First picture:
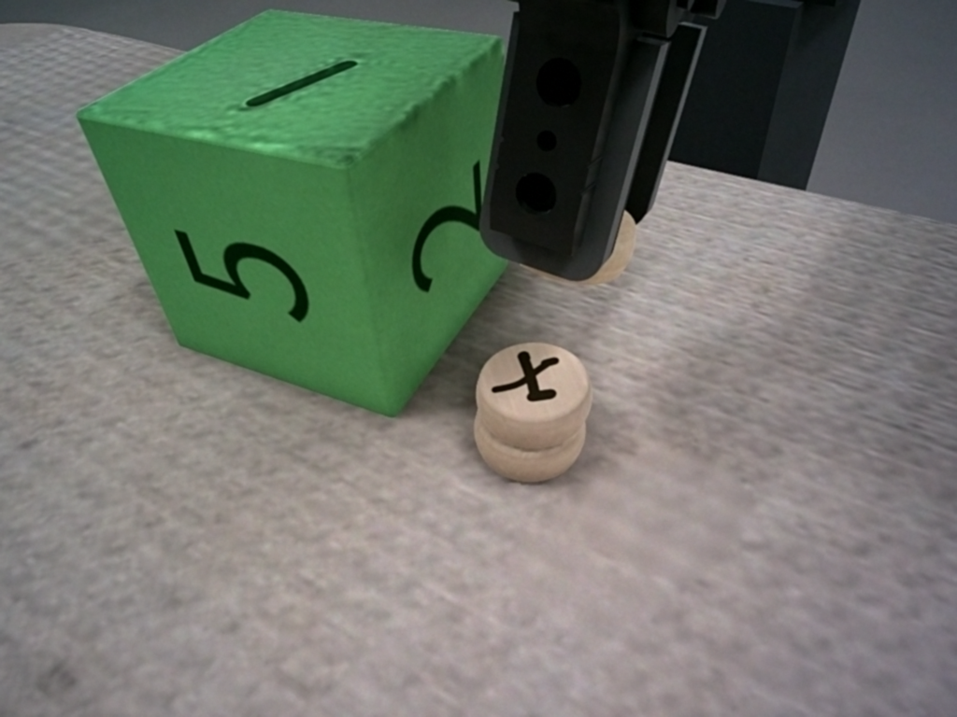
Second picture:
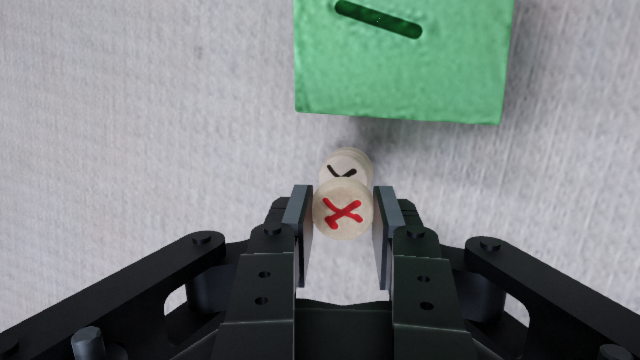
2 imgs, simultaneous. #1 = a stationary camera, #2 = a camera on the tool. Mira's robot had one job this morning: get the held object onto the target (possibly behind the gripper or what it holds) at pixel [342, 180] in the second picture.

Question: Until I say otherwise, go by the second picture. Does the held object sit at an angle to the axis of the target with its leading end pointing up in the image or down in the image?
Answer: Up
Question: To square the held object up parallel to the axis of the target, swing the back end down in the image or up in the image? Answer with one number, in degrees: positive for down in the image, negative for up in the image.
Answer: -9
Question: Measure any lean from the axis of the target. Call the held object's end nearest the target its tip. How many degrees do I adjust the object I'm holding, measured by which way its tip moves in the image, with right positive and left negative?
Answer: 15°
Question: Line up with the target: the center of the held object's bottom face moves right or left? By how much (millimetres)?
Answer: 8 mm left
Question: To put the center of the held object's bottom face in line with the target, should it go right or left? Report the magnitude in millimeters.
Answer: 8 mm left
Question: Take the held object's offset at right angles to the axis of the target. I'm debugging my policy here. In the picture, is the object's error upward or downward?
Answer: Downward
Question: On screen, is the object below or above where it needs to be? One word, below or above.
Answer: below
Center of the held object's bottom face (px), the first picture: [561, 257]
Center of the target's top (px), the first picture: [533, 377]
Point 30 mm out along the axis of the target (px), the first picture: [533, 261]
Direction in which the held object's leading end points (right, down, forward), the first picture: [-0.19, 0.82, 0.55]
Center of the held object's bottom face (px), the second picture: [342, 203]
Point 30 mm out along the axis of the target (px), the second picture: [321, 197]
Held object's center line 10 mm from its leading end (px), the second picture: [342, 214]
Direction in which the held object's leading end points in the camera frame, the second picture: [0.06, -0.37, 0.93]
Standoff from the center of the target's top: 27 mm
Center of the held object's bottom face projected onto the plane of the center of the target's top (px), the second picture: [358, 187]
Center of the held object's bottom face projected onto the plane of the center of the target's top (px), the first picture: [558, 357]
